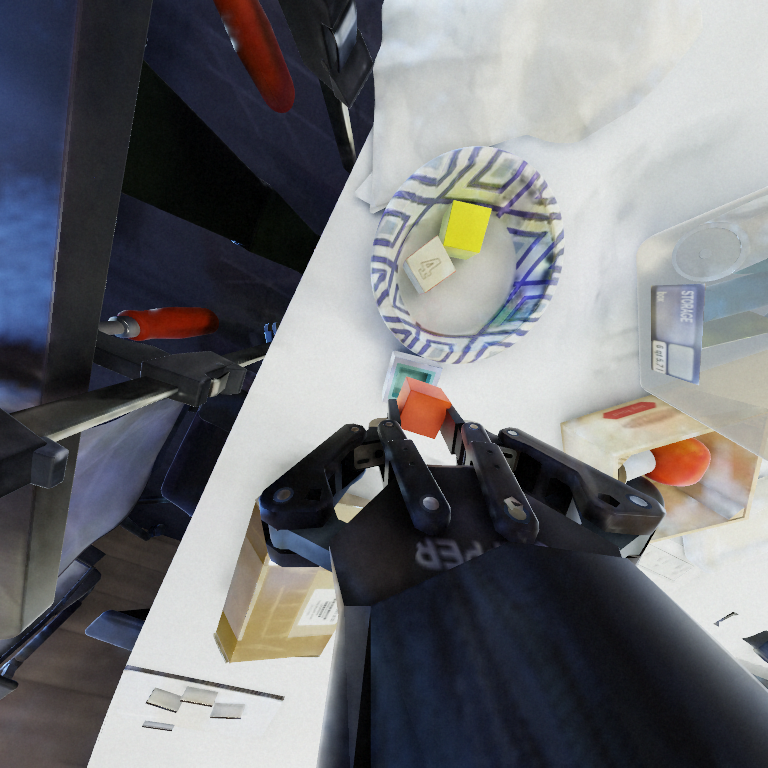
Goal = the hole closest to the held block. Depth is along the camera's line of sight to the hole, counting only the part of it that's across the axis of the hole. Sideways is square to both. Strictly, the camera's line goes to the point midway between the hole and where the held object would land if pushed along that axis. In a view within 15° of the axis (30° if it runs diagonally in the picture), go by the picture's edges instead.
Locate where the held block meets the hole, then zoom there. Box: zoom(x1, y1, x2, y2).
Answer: zoom(360, 330, 460, 430)
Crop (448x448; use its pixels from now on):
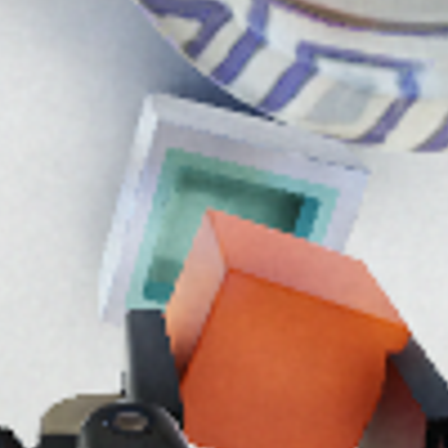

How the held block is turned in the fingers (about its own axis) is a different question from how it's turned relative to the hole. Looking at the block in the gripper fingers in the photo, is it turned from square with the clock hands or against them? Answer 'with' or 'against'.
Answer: with

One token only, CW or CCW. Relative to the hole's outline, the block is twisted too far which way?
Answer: CW

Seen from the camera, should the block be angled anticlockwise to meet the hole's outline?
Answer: Yes

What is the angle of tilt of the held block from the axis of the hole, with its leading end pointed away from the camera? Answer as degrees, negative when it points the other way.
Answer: 0
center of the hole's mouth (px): [229, 249]
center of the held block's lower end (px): [255, 306]
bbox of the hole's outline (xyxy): [140, 164, 321, 330]
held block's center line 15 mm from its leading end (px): [268, 341]
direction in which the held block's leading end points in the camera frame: [-0.01, -0.32, 0.95]
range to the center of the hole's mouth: 21.3 cm

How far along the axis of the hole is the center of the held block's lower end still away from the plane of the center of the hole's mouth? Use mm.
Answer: Unclear from this far: probably 26 to 48 mm. A closer look would settle it.
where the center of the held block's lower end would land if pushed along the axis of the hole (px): [232, 248]
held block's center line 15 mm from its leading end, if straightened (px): [268, 340]
